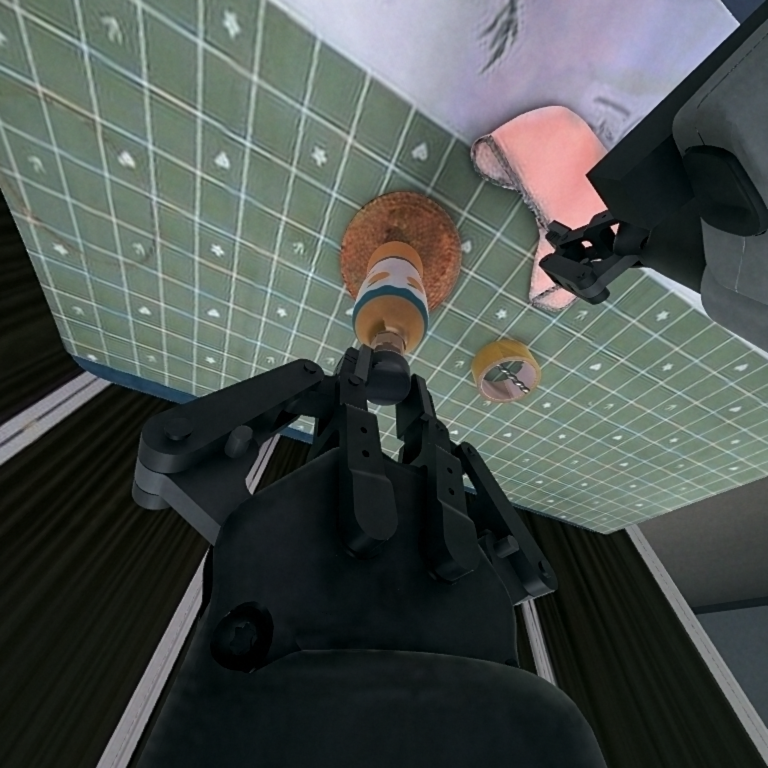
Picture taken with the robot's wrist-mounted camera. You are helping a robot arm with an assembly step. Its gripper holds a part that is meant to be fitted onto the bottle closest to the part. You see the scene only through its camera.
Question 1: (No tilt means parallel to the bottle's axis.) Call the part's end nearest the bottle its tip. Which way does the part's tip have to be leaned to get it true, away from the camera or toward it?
Toward
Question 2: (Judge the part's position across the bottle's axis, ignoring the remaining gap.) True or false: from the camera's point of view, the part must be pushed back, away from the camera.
True
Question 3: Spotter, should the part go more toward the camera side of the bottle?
No
